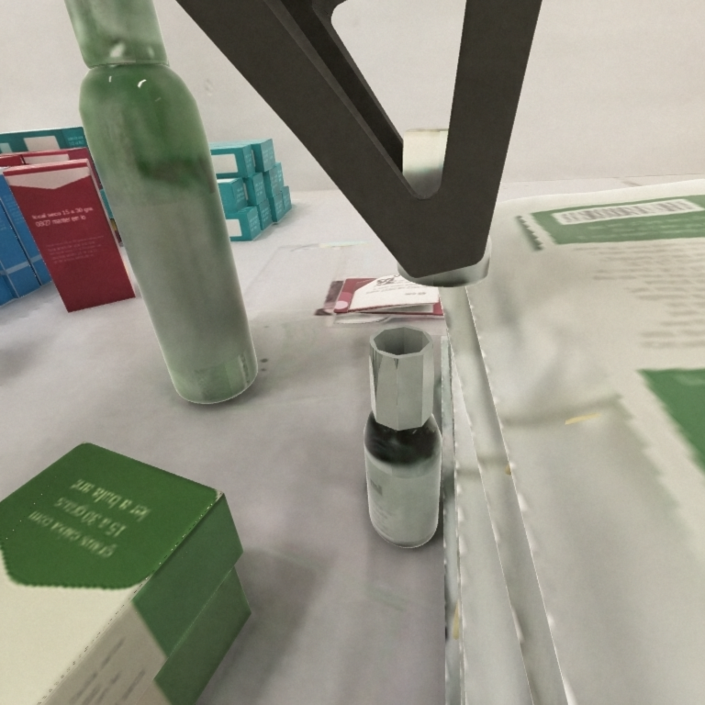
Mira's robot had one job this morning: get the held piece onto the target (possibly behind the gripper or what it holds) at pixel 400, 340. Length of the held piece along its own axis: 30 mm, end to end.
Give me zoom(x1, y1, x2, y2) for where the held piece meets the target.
zoom(200, 80, 590, 470)
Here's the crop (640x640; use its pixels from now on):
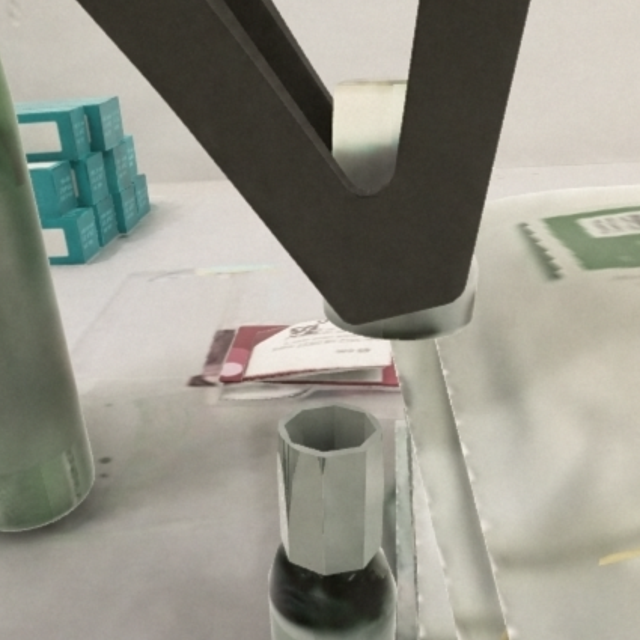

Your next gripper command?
Swing the held piece's tail end 2.0° toward the camera, pivoting on its lower end. Move the held piece 10 mm left. Then slide it straight on.
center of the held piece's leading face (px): x=396, y=315
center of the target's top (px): x=329, y=426
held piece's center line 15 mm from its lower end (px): x=400, y=204
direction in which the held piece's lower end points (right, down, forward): [0.06, 0.87, 0.49]
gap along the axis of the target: 19 mm
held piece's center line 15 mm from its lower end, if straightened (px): x=400, y=205
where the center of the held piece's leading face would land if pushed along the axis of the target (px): x=391, y=429
